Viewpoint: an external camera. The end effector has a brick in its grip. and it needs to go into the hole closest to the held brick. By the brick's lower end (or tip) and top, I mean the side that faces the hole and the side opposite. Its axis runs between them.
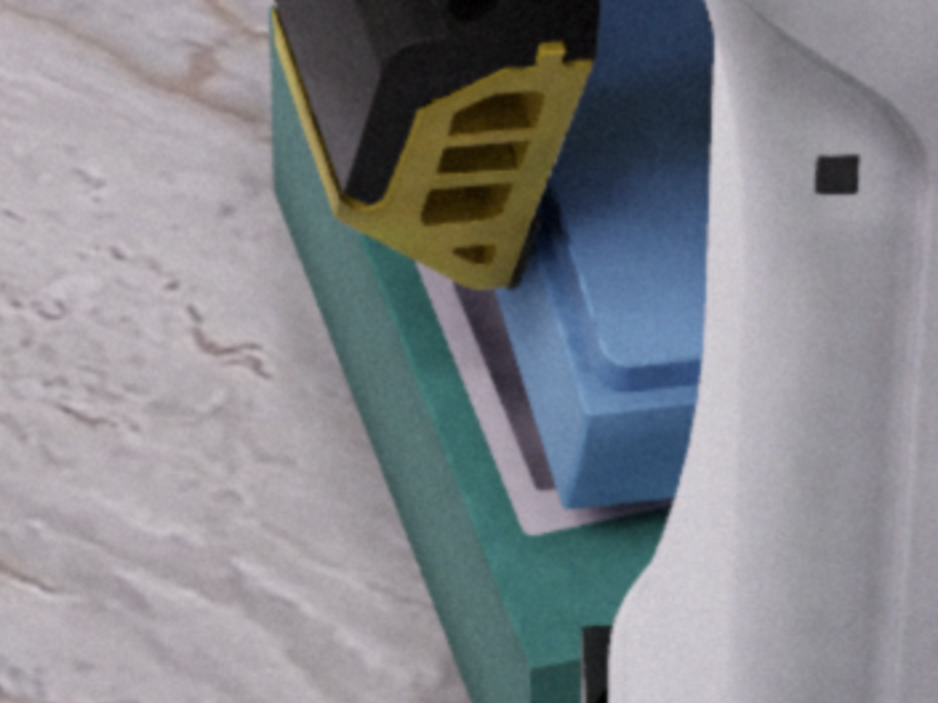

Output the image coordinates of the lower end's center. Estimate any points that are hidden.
(622, 293)

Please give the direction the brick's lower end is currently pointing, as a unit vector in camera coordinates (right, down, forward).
[-0.14, 0.63, 0.76]

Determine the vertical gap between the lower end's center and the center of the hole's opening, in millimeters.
8.4 mm

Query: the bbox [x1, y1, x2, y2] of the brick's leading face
[438, 86, 812, 511]

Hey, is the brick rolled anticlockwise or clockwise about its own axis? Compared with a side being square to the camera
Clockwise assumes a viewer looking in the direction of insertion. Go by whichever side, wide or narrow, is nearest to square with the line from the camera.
Anticlockwise

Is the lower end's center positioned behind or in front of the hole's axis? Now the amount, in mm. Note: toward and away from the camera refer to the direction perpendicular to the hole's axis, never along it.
In front, 10.9 mm

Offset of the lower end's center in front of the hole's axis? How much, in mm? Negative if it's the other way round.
10.9

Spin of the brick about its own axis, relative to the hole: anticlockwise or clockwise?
Clockwise

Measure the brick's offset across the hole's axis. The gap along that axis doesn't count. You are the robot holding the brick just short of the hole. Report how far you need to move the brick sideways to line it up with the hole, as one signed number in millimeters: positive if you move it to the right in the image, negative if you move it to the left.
-3.5 mm

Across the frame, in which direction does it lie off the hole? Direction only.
right

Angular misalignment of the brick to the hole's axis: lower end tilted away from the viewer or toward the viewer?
Away

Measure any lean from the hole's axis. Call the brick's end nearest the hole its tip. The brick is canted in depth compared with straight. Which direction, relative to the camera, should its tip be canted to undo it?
Toward the camera

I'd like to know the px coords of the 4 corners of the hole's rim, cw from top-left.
(389, 126), (649, 73), (808, 435), (537, 492)

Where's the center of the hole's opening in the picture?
(594, 277)

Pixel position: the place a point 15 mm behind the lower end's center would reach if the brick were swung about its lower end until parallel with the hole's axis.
(624, 208)

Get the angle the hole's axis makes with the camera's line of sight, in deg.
44.6°

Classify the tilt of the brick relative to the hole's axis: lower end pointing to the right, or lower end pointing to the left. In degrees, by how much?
Left, 8.0°

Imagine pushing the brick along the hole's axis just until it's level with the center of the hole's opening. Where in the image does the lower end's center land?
(621, 340)
